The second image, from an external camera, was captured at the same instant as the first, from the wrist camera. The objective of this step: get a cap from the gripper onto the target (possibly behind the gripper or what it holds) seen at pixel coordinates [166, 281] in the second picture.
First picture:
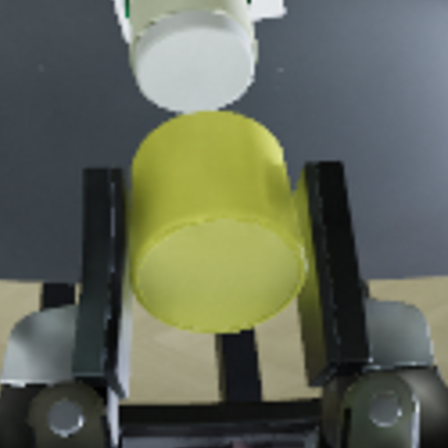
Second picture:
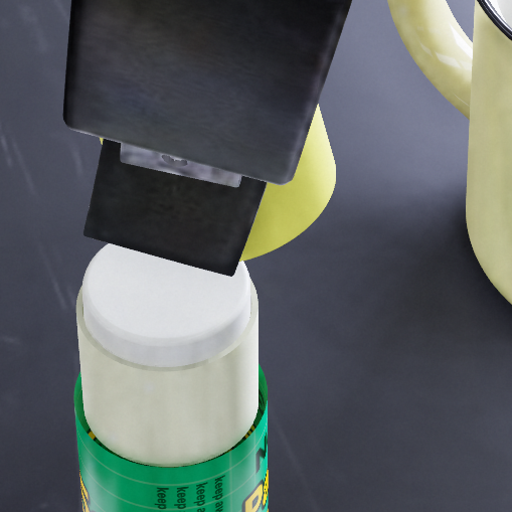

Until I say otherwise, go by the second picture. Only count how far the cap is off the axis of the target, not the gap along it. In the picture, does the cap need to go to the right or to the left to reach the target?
It needs to go to the left.

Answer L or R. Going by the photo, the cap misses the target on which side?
R

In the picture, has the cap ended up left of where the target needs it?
No

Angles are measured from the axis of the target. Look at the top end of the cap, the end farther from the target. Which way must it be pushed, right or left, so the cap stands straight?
Right

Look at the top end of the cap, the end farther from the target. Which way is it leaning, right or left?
Left

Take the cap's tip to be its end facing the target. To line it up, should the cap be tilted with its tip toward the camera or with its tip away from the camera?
Tilt it 2° with its tip away from the camera.

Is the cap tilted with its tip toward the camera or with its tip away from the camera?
It's tilted 2° with its tip toward the camera.

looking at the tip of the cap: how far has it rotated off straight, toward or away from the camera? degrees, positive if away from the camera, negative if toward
-2°

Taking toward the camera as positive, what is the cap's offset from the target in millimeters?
1.1 mm

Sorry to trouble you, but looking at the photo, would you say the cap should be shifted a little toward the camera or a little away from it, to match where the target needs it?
away
